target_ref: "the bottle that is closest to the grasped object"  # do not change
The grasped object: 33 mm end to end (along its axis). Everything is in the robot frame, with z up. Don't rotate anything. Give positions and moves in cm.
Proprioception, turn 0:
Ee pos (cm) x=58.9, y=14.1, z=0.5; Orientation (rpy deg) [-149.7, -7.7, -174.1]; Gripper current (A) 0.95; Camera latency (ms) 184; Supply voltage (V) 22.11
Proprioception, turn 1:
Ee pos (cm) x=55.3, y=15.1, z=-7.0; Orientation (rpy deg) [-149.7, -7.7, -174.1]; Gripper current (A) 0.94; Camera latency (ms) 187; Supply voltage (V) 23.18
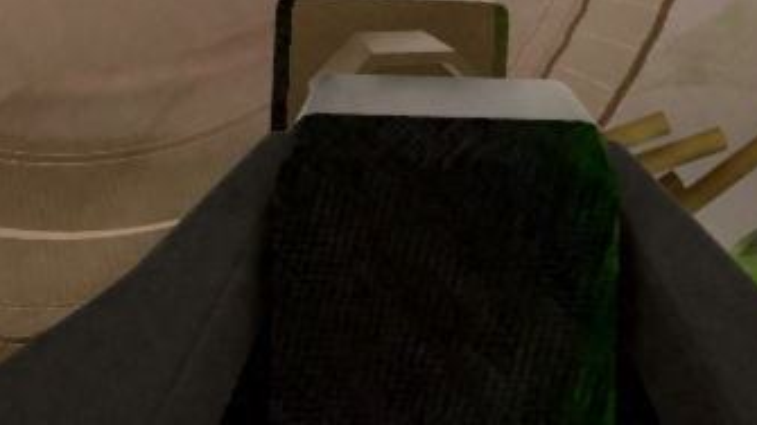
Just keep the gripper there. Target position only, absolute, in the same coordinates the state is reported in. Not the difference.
x=55.3, y=15.1, z=-7.0

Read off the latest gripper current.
0.94 A

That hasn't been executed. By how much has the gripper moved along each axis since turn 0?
x=-3.6, y=1.0, z=-7.5
